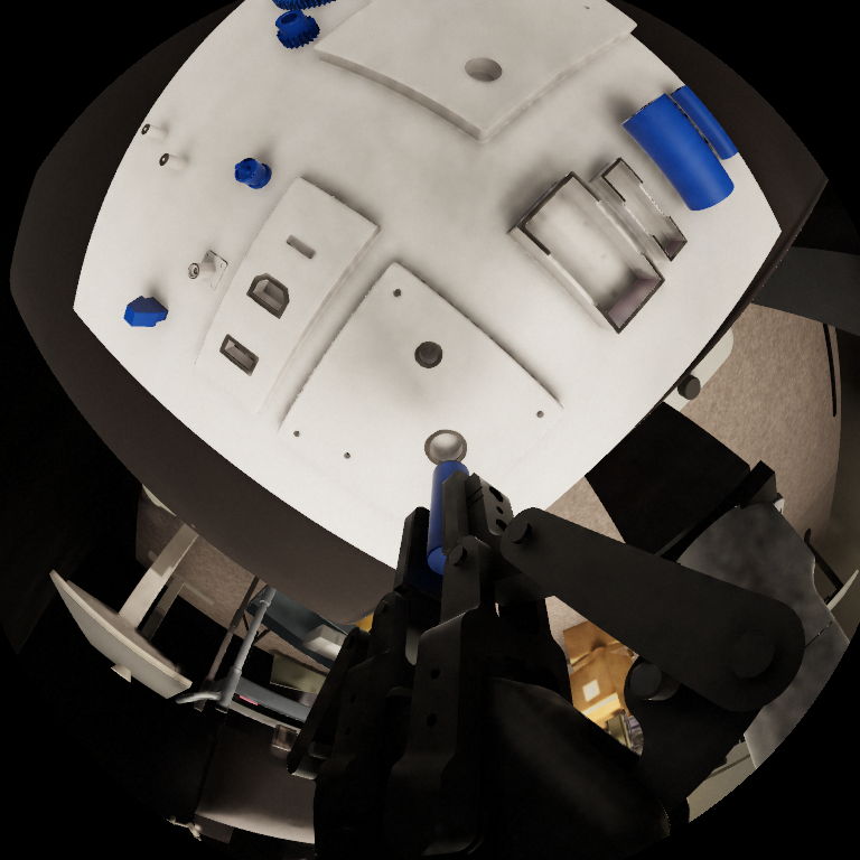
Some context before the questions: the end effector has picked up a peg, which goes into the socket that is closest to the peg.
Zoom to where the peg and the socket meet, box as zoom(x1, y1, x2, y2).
zoom(400, 400, 520, 520)
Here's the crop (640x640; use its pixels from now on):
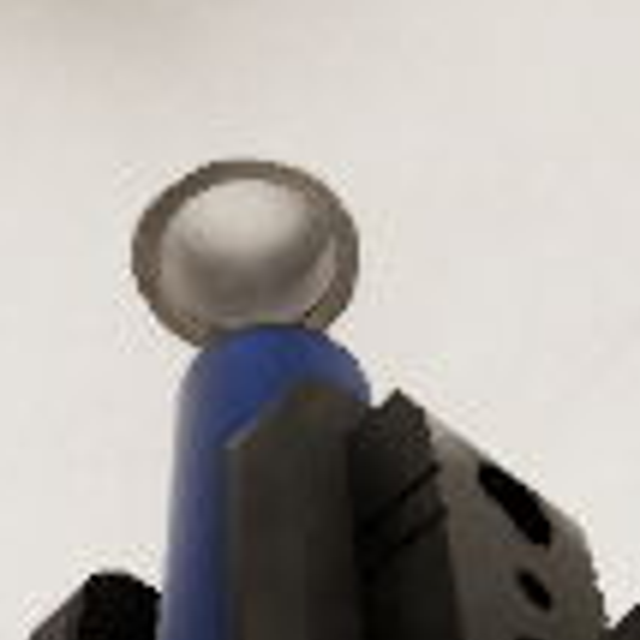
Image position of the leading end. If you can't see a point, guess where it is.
(274, 403)
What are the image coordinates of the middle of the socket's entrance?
(248, 261)
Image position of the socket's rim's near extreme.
(244, 180)
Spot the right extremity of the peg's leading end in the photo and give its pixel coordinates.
(372, 399)
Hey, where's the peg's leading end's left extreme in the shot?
(175, 406)
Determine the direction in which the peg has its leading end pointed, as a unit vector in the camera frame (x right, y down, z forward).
[0.05, -0.44, 0.90]
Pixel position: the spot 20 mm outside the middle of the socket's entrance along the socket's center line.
(251, 373)
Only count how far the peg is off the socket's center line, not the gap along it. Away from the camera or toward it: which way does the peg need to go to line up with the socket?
away
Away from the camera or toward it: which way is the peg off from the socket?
toward
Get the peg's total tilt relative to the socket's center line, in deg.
1.2
